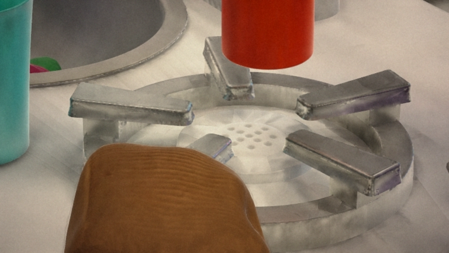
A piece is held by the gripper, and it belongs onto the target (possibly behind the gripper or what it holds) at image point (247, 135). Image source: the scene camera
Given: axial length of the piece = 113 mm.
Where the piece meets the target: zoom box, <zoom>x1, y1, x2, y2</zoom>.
<zoom>150, 0, 390, 240</zoom>
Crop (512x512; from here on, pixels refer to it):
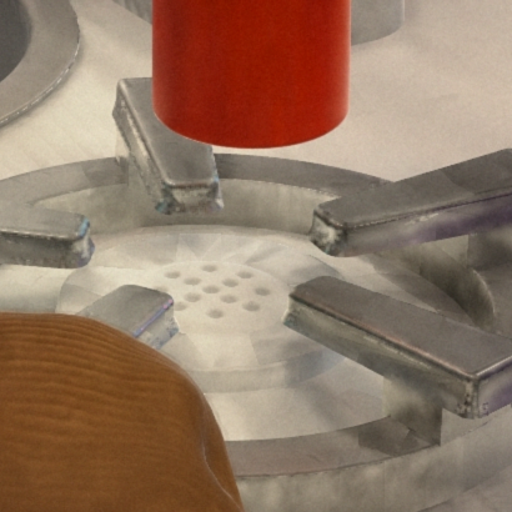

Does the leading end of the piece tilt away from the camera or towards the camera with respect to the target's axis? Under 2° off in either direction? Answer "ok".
ok

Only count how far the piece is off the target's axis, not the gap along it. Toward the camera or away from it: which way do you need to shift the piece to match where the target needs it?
Toward

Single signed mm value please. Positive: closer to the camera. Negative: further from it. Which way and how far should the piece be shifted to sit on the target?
1.4

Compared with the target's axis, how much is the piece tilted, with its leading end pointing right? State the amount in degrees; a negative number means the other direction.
1.1
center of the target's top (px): [208, 289]
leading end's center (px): [250, 110]
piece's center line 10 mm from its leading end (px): [251, 59]
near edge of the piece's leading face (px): [249, 152]
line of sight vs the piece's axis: 65.7°
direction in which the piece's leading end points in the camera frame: [0.00, 0.89, 0.46]
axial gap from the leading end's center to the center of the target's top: 35.8 mm
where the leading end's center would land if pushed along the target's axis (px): [244, 286]
